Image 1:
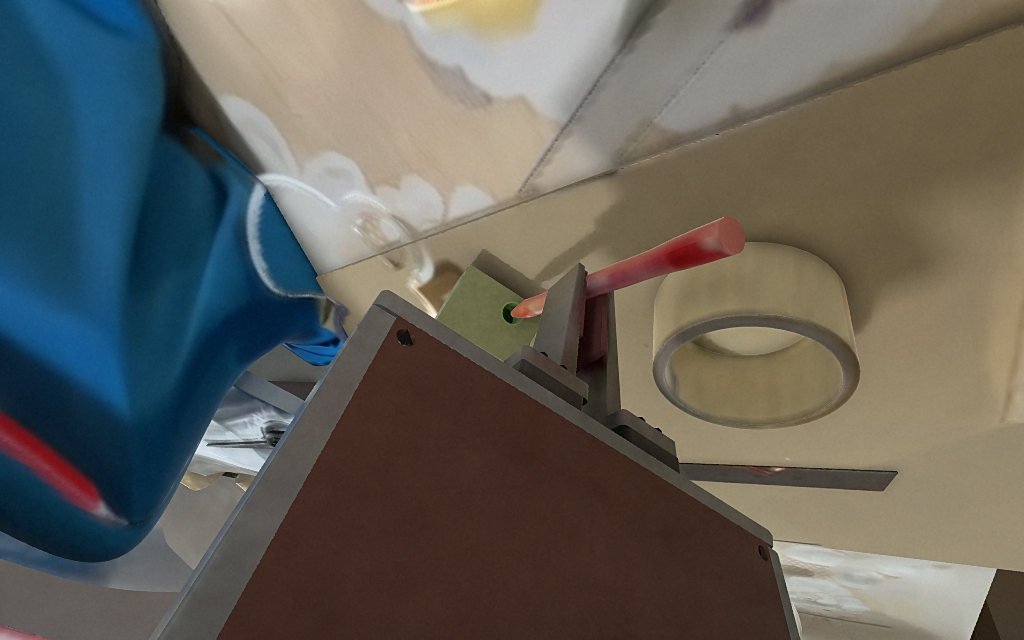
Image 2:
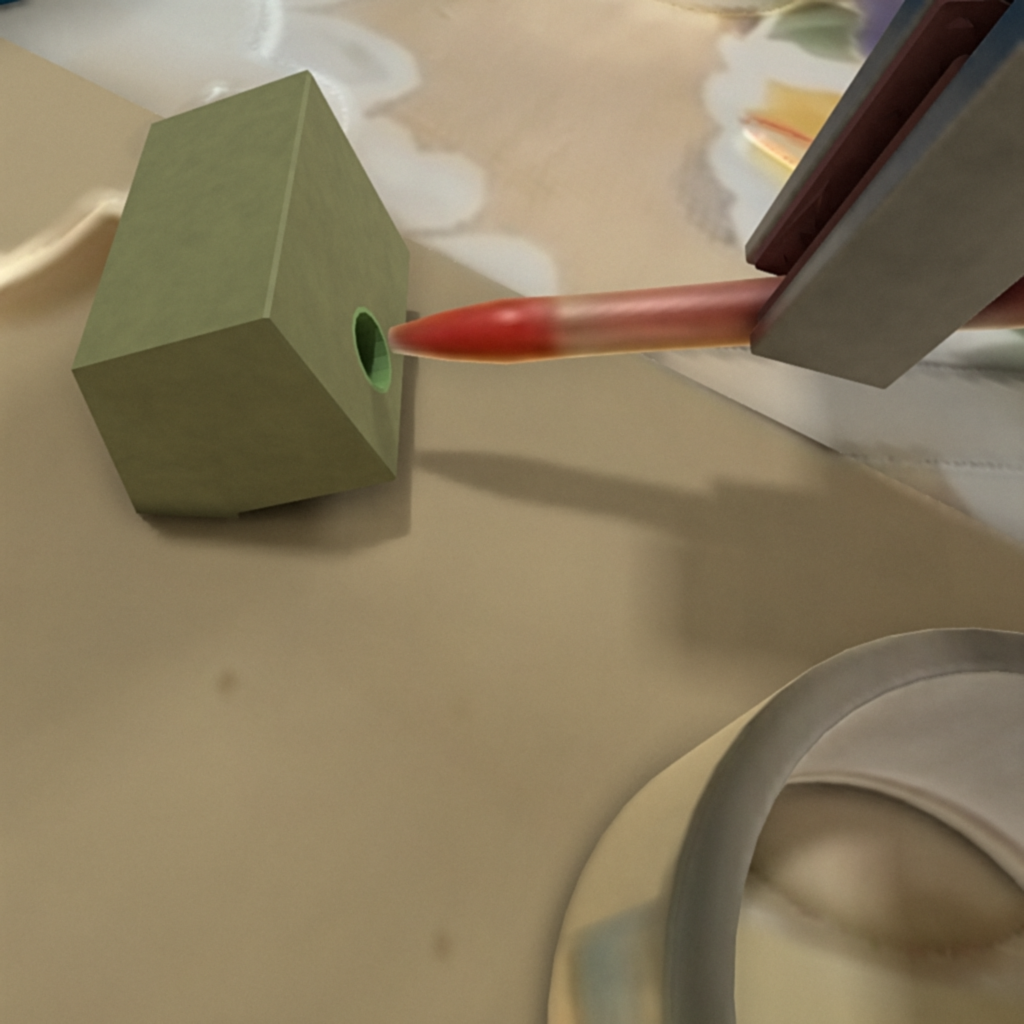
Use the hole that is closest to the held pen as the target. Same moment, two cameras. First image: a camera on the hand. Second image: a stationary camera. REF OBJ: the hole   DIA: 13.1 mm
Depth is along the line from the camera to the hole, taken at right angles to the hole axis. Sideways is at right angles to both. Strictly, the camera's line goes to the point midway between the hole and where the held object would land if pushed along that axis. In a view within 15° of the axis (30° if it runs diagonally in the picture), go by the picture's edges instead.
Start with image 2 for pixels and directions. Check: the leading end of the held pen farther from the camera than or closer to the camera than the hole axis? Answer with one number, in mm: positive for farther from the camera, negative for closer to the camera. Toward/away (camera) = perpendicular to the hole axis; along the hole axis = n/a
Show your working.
Image 2: leading end at (392, 340), hole at (372, 350)
Image 1: leading end at (513, 313), hole at (512, 313)
Let g be the gap along the axis, d the offset away from image 2's camera, and s the offset downward in image 2
s ≈ -0.8 mm
In image 2 it looks 3.7 mm out along the axis: 0.93 g + 0.36 d = 3.7
In image 1 it looks 0.5 mm across the axis (down is positive): -0.98 d + 0.2 s = 0.5
Solving: g = 4.2 mm, d = -0.7 mm
=> -0.7

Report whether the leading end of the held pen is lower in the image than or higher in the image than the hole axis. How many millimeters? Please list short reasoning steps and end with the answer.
Leading end at (392, 340), hole at (372, 350)
Gap along the axis ≈ 4.3 mm
Pushed straight in, it lands at (370, 345)
Its miss has a component of 4.9 px up in the image
Scale that way ≈ 5.96 px/mm
Offset = 4.9 / 5.96 = 0.8 mm
=> Higher, 0.8 mm

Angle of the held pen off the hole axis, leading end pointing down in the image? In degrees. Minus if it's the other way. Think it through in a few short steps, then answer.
Leading end at (392, 340)
50 mm back along its center line: (692, 316)
If it were straight, that would be at (687, 266)
The difference has a component of 49.6 px down in the image
At about 6.54 px/mm, that's 49.6 / 6.54 = 7.6 mm
Its rear end leans asin(7.6 / 50) = 9° that way, so its leading end points up in the image
=> -9
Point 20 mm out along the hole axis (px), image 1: (523, 308)
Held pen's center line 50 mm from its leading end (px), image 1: (557, 297)
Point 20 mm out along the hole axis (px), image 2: (482, 323)
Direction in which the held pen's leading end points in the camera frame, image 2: [-0.97, 0.03, 0.24]
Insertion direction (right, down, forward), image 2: [-0.95, 0.18, 0.25]
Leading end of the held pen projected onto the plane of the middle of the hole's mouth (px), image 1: (511, 314)
